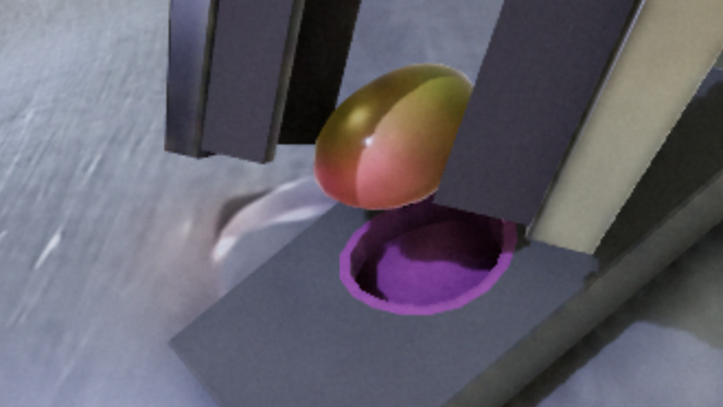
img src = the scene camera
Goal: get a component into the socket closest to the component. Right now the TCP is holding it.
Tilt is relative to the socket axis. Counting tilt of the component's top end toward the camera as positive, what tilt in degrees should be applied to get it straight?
-4°

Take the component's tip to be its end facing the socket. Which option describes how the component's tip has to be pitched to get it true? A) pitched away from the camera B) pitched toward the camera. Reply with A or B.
B

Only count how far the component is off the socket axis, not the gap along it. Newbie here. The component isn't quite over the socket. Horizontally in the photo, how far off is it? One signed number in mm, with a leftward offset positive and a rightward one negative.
+2.2 mm
